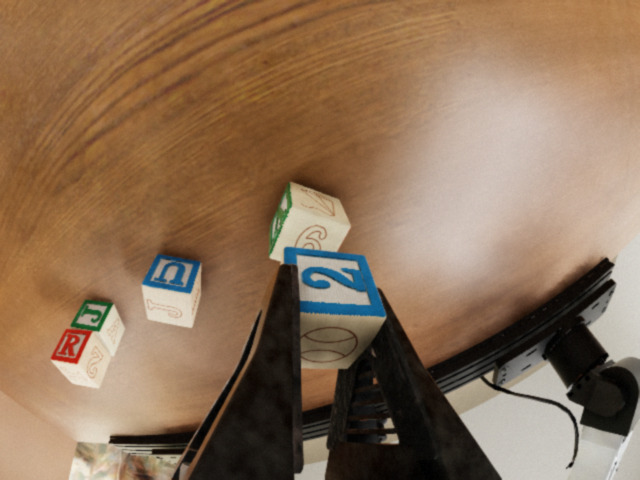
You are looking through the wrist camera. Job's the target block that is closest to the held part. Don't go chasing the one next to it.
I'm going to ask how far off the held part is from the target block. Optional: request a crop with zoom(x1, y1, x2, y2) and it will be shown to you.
zoom(200, 180, 400, 380)
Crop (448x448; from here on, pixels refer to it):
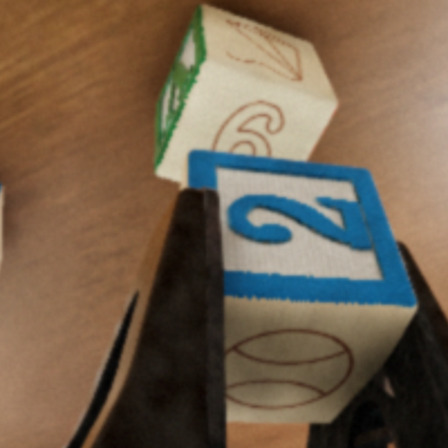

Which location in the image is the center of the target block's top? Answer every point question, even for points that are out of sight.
(245, 141)

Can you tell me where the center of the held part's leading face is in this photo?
(262, 225)

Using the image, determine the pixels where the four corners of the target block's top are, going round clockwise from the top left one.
(204, 55), (342, 103), (280, 213), (151, 177)

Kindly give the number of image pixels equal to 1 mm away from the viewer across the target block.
4.1

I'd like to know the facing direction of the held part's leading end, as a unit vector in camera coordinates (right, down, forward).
[-0.10, -0.56, 0.82]

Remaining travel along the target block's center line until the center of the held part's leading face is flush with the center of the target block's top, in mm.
27.1 mm

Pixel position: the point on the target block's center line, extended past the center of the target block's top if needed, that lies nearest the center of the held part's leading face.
(261, 227)

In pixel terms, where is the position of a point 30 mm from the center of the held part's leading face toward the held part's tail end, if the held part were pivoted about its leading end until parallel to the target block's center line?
(290, 366)

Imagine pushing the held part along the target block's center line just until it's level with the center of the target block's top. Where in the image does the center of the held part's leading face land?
(246, 139)

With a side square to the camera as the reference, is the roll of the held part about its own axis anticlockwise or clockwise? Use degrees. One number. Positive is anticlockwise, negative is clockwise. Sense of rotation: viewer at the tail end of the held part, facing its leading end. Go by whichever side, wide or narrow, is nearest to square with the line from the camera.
-18

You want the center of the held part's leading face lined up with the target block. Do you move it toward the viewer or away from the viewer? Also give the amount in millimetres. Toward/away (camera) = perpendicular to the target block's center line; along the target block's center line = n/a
away, 0.3 mm

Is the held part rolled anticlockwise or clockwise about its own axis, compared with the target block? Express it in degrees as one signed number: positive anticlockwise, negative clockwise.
13

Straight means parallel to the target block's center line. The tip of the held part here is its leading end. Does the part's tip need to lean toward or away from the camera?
It needs to lean away from the camera.

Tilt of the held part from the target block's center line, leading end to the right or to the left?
right

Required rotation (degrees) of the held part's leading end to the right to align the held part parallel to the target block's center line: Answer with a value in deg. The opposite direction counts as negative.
-2

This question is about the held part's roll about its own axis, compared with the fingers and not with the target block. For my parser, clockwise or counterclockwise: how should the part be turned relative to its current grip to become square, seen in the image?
clockwise

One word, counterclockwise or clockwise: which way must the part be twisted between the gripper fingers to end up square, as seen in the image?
clockwise

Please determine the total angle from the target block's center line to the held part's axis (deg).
3 deg

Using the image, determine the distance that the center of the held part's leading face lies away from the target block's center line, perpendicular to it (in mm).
0.4 mm
